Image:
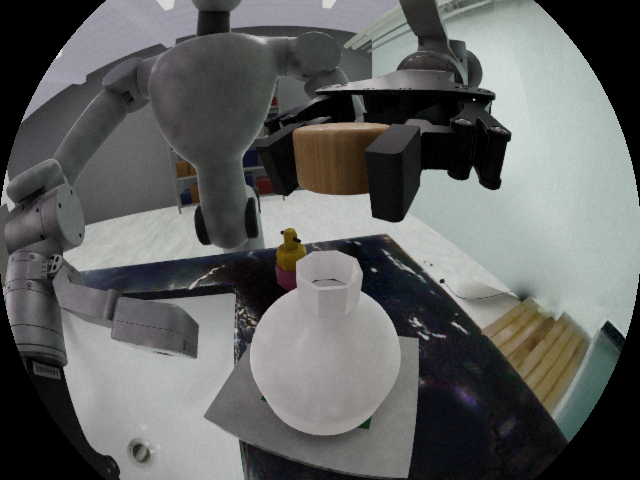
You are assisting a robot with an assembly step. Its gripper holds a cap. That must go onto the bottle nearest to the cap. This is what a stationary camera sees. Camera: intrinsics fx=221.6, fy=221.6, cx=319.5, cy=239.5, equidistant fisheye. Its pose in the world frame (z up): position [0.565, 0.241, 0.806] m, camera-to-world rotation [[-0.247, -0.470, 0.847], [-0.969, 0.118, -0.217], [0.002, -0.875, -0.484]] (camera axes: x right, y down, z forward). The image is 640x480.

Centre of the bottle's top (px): (328, 267)
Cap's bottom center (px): (345, 178)
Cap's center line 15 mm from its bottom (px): (343, 130)
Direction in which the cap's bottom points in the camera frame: [0.07, 0.83, 0.55]
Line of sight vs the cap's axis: 72°
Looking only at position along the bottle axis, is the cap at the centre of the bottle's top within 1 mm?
No
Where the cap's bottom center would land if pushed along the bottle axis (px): (341, 259)
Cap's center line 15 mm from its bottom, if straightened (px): (347, 130)
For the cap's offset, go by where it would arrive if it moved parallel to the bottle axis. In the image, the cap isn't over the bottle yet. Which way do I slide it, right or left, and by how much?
Left, 4.6 mm
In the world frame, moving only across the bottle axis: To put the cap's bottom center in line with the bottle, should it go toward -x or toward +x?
-x
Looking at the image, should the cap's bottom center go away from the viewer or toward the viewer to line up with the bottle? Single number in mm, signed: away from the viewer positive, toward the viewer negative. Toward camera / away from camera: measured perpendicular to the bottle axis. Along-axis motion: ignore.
-5.4
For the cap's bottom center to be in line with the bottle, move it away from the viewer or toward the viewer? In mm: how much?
Toward, 5.4 mm
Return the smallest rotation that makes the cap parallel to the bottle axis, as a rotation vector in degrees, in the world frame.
[5, 3, 0]
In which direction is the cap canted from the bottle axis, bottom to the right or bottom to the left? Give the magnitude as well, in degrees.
Right, 4°
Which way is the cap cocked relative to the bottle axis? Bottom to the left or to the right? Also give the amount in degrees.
Right, 4°
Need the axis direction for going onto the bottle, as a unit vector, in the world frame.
[0.00, 0.00, -1.00]
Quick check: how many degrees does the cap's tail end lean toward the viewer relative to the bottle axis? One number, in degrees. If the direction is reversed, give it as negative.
5
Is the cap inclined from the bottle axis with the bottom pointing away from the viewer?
Yes
